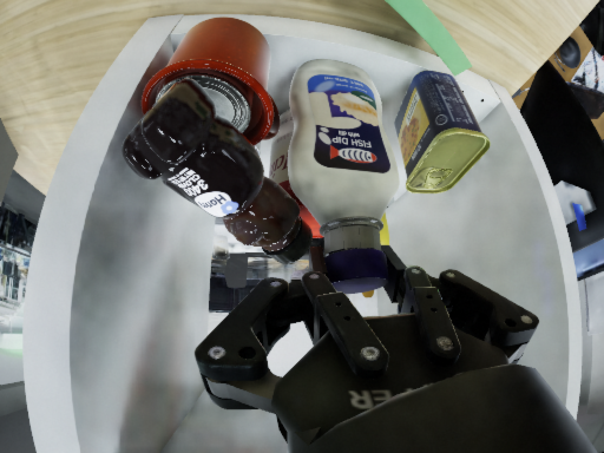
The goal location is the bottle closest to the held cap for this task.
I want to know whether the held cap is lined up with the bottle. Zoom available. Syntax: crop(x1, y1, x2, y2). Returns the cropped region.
crop(310, 200, 430, 320)
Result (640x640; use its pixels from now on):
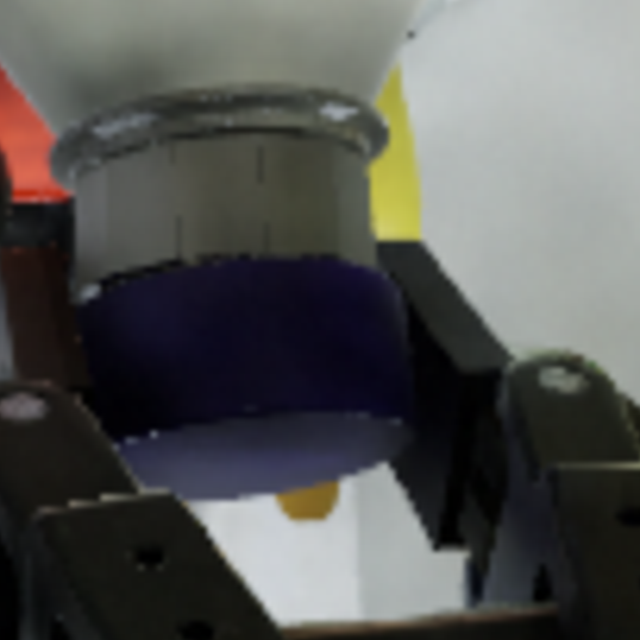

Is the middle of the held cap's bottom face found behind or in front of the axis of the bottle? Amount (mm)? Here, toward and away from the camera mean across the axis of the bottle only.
Hard to tell from this view: probably between 8.0 mm in front and 6.0 mm behind. I'd look again from closer, or from another side.

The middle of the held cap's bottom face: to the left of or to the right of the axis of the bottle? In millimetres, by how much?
0.3 mm left

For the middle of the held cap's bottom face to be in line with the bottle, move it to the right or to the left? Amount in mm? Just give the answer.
0.3 mm right

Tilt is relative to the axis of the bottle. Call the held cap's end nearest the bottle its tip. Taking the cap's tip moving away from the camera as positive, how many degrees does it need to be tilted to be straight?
-7°

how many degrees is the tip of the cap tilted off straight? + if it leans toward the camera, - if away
-7°

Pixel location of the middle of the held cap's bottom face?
(227, 321)

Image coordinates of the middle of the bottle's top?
(228, 293)

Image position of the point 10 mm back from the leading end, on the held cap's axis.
(235, 404)

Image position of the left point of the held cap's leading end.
(51, 338)

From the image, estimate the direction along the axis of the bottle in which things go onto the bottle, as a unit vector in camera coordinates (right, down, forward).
[-0.01, -0.94, 0.34]

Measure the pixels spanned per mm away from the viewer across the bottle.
2.0

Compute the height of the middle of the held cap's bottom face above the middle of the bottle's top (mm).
3.1
